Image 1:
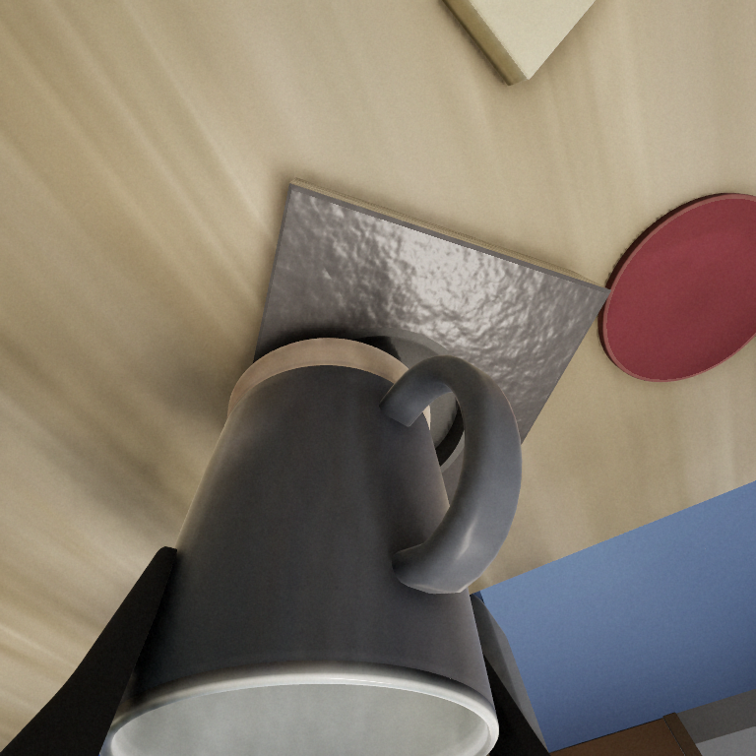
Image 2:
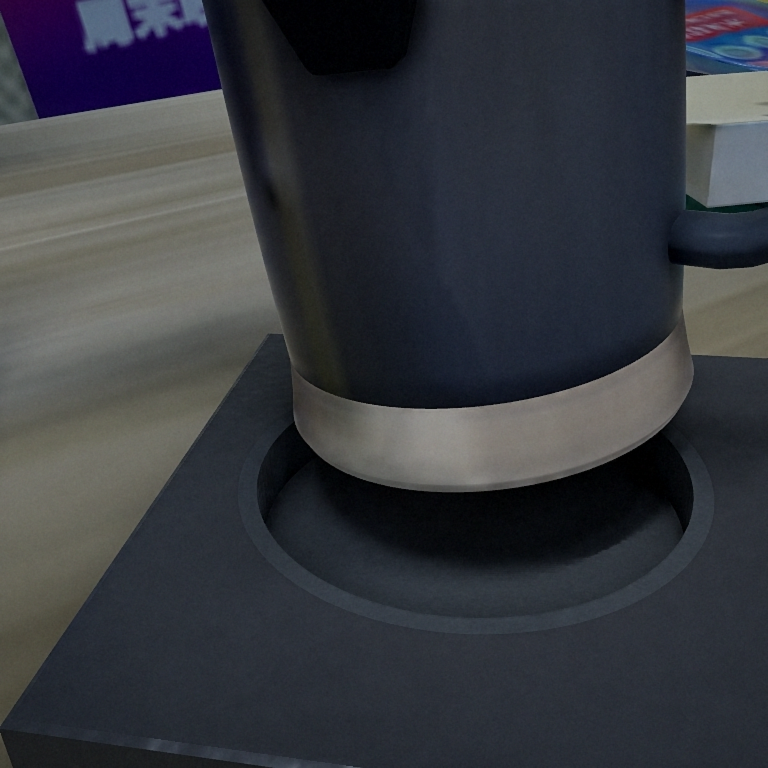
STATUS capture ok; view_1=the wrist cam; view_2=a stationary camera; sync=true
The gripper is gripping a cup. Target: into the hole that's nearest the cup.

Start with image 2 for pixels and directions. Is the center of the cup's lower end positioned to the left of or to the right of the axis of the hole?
right
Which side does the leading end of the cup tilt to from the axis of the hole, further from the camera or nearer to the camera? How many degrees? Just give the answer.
1.9 deg nearer
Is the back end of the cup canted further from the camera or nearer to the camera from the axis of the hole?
further
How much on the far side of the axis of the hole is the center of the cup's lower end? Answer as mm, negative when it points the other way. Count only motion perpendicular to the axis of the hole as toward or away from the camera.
20
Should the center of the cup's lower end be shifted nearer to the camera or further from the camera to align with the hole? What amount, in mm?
20 mm nearer
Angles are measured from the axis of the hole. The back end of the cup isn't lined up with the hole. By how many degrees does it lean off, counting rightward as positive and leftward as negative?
-7.6°
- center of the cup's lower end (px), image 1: (331, 421)
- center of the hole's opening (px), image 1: (375, 424)
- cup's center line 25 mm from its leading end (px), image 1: (328, 466)
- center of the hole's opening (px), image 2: (470, 469)
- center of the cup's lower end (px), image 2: (488, 390)
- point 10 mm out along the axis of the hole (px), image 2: (470, 426)
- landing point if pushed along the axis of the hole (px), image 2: (487, 416)
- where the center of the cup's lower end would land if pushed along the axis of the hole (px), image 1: (331, 412)
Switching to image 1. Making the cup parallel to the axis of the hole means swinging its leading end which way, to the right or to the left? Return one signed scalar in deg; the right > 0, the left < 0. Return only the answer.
-3.8
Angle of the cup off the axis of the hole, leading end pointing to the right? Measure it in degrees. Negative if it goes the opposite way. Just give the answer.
3.8
